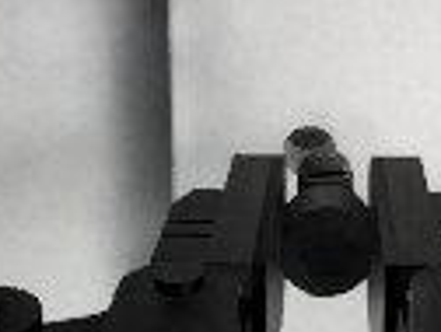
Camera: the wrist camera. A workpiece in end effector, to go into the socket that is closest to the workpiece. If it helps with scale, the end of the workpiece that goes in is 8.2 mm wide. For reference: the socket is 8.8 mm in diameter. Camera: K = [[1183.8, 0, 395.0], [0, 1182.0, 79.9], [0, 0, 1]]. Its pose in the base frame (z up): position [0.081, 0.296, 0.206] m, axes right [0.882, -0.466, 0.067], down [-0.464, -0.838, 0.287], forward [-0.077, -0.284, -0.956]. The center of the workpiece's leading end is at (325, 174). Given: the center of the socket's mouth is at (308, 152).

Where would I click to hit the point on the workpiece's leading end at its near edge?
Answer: (325, 148)

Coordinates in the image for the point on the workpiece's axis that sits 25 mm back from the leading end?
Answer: (326, 242)

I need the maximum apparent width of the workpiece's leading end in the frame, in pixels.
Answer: 55 px

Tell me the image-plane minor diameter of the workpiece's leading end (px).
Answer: 51 px

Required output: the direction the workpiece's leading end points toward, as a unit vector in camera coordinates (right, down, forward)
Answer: [-0.06, -0.28, 0.96]

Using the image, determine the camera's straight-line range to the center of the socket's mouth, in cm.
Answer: 19.8 cm

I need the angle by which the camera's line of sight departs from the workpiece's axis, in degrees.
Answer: 20.8°

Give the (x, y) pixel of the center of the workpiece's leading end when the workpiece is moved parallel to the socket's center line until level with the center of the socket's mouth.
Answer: (324, 133)

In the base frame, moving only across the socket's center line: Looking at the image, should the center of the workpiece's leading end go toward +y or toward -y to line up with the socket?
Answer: -y

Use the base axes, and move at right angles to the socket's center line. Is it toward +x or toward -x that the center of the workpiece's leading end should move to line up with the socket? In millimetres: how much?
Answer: -x, 3.8 mm

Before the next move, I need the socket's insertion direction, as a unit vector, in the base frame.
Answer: [0.00, 0.00, -1.00]

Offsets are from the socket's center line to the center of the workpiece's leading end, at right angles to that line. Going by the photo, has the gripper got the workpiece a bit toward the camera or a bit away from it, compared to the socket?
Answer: A bit toward the camera, 3.3 mm.

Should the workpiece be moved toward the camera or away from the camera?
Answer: away from the camera

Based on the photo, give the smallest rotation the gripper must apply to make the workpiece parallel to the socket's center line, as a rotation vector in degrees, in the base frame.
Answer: [0, 0, 0]

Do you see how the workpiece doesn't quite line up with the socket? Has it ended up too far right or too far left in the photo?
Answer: It's ended up too far right.

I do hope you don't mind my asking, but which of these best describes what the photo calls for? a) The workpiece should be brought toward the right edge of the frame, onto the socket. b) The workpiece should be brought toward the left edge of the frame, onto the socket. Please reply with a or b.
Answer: b

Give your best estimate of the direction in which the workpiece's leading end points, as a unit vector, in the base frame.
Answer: [0.00, -0.01, -1.00]
